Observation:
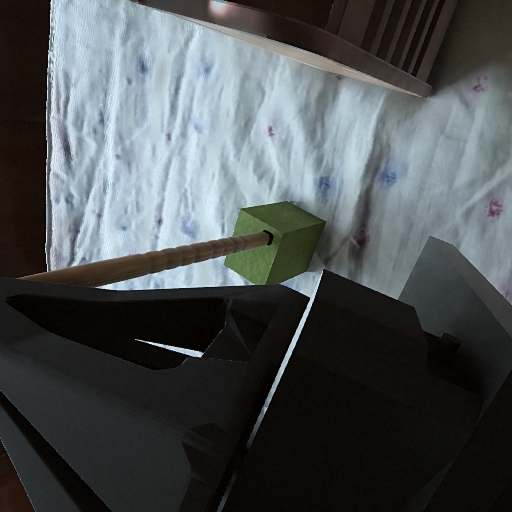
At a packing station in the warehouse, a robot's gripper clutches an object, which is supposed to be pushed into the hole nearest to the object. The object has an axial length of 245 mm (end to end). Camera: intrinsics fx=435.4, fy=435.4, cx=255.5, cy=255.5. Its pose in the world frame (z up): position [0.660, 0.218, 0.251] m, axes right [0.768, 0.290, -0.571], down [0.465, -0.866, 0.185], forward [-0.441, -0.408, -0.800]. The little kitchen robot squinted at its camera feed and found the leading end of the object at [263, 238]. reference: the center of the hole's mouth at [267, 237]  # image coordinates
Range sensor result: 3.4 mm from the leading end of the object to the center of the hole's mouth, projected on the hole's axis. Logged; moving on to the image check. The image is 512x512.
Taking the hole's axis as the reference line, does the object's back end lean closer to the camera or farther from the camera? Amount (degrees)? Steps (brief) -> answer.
If it were straight, the object would be seen about 35° from end-on
It's seen about 27° from end-on
Its back end leans 35 - 27 = 8° closer to the camera, so its leading end points farther from the camera
So: 8° closer

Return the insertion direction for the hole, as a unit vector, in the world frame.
[0.00, 0.00, -1.00]

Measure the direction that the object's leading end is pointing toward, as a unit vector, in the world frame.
[-0.09, -0.11, -0.99]

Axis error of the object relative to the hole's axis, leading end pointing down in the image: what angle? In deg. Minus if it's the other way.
+1
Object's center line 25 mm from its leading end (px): [241, 243]
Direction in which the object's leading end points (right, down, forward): [0.46, -0.13, 0.88]
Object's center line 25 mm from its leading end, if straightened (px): [235, 246]
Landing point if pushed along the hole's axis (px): [266, 237]
